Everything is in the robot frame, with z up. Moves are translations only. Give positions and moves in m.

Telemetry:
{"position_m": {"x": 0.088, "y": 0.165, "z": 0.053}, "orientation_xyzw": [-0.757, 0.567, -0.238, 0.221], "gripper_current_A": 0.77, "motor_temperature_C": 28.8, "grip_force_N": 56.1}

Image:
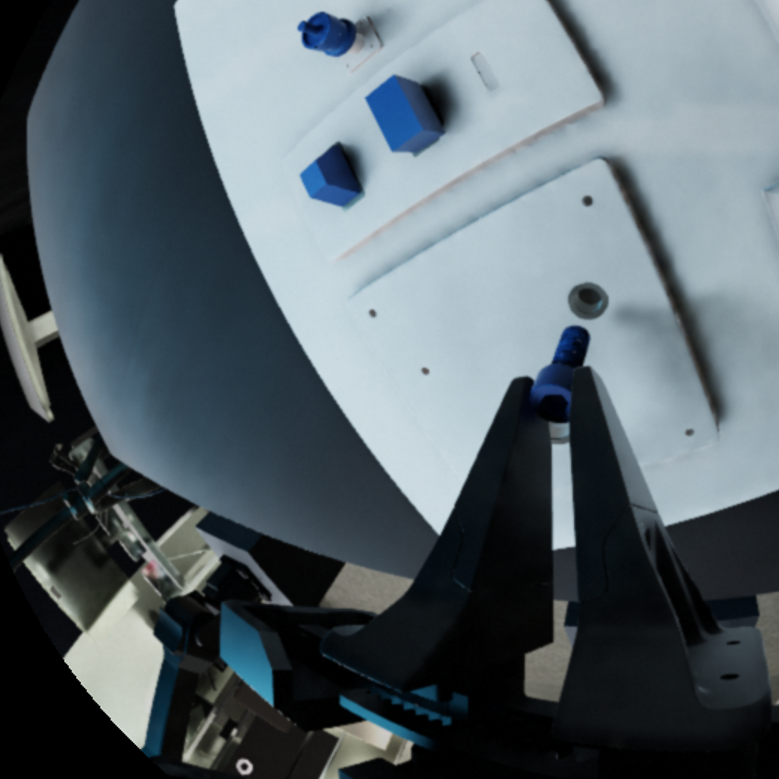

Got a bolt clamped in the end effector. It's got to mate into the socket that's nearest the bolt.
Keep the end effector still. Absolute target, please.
{"x": 0.088, "y": 0.165, "z": 0.053}
